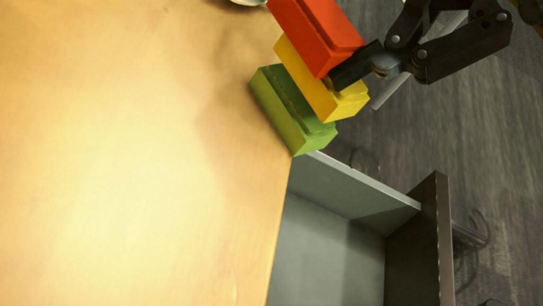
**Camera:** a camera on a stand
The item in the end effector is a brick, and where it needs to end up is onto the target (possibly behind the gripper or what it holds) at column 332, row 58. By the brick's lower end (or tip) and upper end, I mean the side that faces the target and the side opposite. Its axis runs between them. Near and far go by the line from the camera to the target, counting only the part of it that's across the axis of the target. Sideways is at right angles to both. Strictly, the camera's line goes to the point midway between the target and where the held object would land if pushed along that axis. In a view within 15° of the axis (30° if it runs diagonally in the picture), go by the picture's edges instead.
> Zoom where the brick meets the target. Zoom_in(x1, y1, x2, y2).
zoom_in(180, 0, 440, 260)
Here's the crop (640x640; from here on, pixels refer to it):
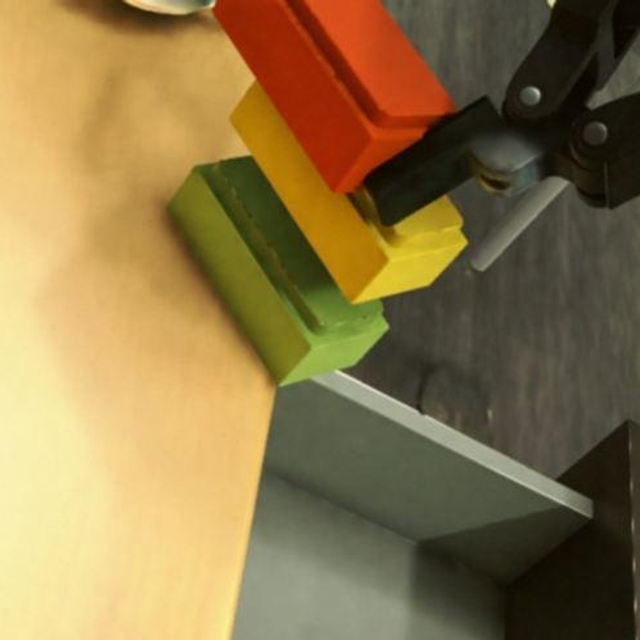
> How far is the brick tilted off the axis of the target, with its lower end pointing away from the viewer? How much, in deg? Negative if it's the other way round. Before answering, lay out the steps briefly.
If it were straight, the brick would be seen about 56° from end-on
It's seen about 59° from end-on
Its upper end leans 59 - 56 = 3° away from the viewer, so its lower end points toward the viewer
So: -3
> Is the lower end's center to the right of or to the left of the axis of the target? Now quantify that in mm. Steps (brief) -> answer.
Lower end at (315, 98), target at (374, 144)
Gap along the axis ≈ 5.9 mm
Pushed straight on, it lands at (303, 114)
Its miss has a component of 74.6 px to the left
Scale that way ≈ 3.87 px/mm
Offset = 74.6 / 3.87 = 19.3 mm
So: left, 19.3 mm
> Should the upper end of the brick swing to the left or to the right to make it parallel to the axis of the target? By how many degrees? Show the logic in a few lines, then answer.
Lower end at (315, 98)
20 mm back along its center line: (354, 39)
If it were straight, that would be at (356, 43)
The difference has a component of 3.9 px to the left
At about 4.09 px/mm, that's 3.9 / 4.09 = 1.0 mm
Its upper end leans asin(1.0 / 20) = 3° that way, so its lower end points to the right
So: right, 3°
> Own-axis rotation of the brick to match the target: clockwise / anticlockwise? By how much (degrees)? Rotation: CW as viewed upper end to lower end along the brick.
anticlockwise, 5°
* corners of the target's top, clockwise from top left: (280, 63), (350, 56), (469, 225), (401, 239)
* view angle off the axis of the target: 57°
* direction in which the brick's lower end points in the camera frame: [-0.45, 0.61, 0.66]
